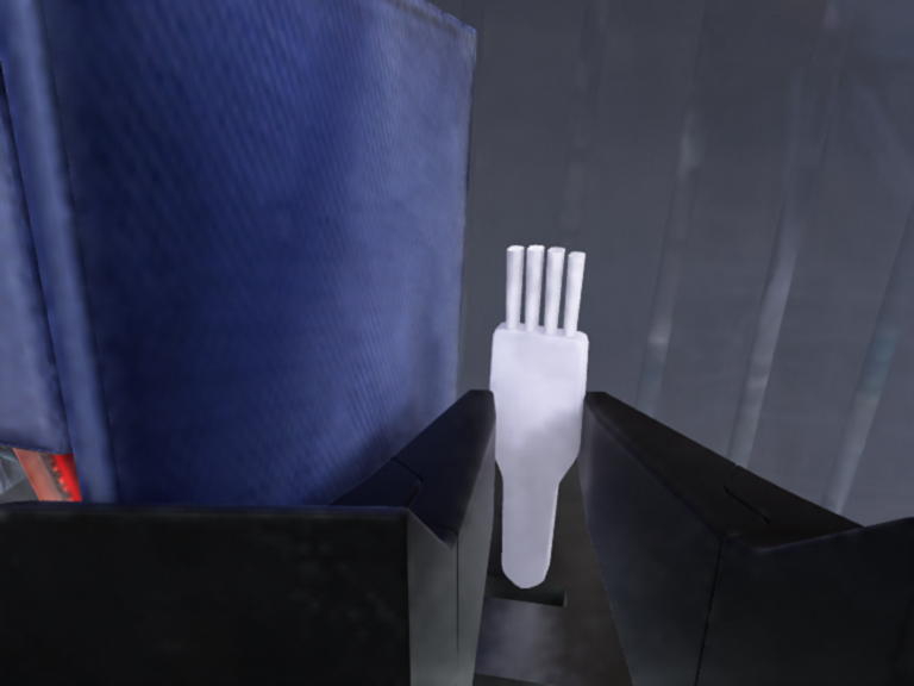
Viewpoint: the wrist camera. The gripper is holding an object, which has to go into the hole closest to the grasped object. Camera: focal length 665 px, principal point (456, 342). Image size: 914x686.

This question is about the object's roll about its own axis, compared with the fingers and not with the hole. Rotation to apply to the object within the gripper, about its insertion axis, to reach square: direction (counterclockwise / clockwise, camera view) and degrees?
counterclockwise, 19.3°
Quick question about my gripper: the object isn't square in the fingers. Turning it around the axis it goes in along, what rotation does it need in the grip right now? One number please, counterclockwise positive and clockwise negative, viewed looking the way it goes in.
19.3°
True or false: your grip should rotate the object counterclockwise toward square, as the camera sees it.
True
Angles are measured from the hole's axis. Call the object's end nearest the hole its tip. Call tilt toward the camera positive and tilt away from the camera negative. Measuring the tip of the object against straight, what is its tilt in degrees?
-2.1°
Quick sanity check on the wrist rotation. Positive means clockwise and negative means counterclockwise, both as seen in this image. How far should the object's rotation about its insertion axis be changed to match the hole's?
-11.5°
